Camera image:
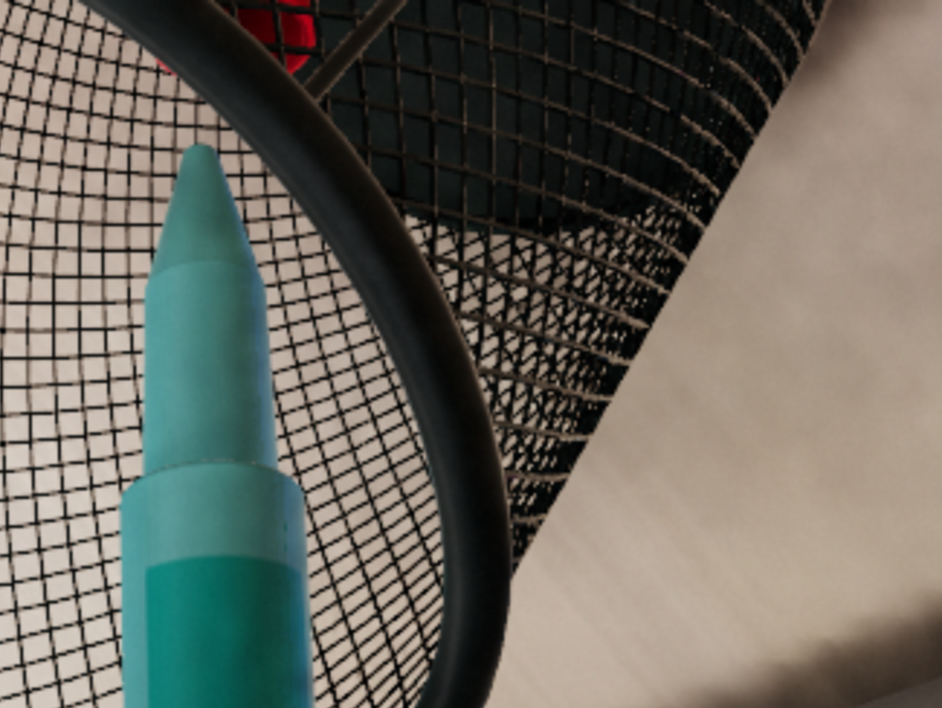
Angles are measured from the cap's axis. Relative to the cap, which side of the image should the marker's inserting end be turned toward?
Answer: Right
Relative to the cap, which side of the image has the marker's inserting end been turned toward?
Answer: Left
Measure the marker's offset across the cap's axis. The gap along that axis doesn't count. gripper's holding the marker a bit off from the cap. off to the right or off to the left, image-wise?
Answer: to the left
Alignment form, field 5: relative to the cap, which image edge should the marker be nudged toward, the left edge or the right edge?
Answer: Right edge
